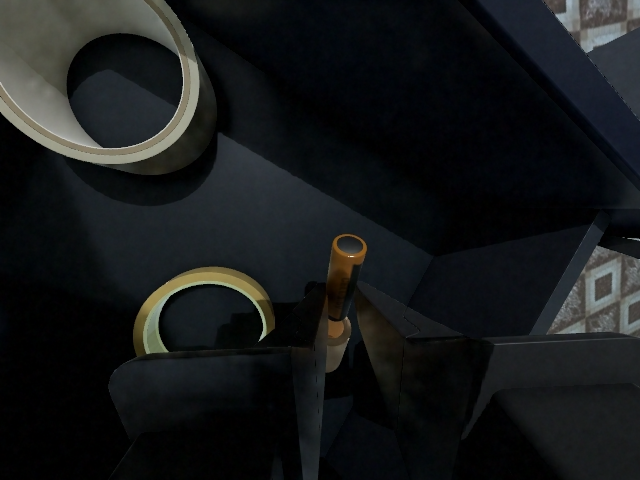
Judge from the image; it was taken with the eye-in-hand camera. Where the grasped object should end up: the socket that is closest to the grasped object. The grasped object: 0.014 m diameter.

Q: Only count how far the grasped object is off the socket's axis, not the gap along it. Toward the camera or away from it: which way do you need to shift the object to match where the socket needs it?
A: Away

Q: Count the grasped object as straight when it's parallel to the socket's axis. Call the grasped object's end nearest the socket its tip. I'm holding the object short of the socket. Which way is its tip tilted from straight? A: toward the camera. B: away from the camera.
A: A

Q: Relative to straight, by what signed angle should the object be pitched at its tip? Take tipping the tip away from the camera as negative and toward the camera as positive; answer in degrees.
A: -2°
